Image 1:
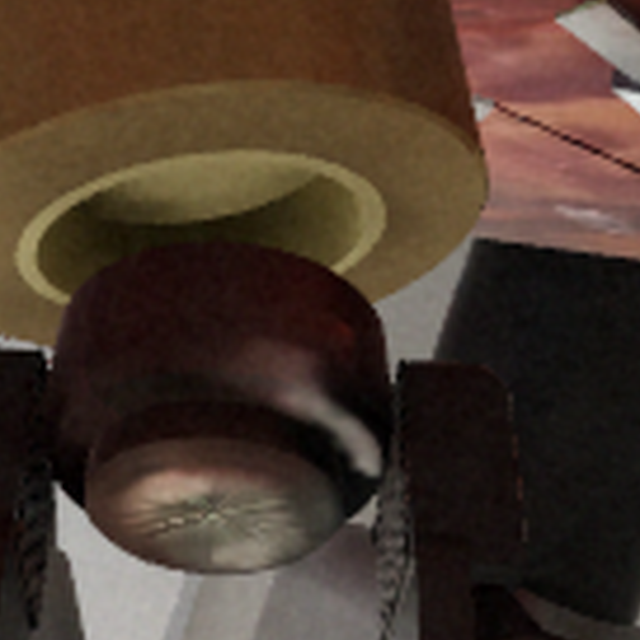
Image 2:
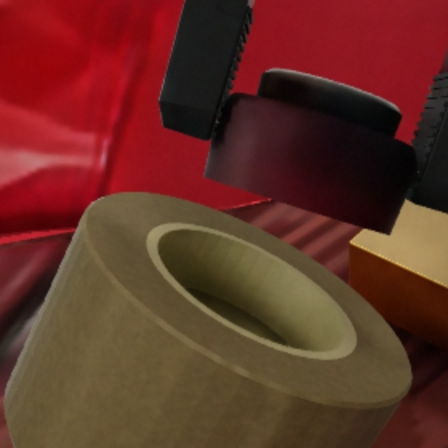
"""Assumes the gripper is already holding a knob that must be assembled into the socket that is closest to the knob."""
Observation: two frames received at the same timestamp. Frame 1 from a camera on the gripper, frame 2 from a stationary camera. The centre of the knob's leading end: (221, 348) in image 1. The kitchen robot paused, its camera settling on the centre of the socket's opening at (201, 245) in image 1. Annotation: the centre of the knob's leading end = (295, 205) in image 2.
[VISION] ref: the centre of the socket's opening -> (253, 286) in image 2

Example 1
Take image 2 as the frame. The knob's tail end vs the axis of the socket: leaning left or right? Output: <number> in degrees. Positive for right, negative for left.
-11.3
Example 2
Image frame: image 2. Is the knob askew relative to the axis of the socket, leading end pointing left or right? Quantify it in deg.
right, 11.3°
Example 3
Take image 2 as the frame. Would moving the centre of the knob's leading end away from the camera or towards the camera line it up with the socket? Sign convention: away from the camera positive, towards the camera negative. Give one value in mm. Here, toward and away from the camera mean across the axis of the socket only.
-4.7
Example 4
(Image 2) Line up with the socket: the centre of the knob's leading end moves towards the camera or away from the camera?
towards
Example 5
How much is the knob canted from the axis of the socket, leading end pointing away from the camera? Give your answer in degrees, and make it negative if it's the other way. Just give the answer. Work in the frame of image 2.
-14.6
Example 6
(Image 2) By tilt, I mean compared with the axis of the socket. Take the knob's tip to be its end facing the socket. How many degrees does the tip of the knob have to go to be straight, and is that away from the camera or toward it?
14.6°, away from the camera
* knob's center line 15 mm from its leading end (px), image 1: (213, 493)
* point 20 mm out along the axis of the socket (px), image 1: (229, 445)
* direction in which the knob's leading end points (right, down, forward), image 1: [0.06, -0.81, 0.59]
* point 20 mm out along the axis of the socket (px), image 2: (319, 169)
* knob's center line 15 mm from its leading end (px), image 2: (328, 105)
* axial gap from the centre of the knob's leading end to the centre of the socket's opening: 12.5 mm
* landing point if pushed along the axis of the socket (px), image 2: (256, 276)
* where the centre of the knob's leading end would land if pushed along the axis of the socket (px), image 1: (203, 222)
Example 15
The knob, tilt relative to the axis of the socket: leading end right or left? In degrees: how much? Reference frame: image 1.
right, 8.7°
